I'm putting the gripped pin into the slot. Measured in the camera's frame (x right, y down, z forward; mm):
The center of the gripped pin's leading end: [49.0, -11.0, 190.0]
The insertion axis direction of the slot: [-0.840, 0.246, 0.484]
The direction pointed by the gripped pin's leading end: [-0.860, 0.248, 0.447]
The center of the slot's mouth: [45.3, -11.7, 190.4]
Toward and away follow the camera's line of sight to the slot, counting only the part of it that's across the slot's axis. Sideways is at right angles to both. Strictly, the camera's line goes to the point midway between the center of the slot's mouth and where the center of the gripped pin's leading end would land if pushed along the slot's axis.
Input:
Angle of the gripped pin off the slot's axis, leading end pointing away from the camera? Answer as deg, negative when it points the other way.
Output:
-2
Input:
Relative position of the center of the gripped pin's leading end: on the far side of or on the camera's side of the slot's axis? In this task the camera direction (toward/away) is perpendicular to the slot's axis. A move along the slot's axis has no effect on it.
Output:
far side
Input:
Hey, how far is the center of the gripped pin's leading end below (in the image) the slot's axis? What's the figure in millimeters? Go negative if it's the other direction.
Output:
1.7
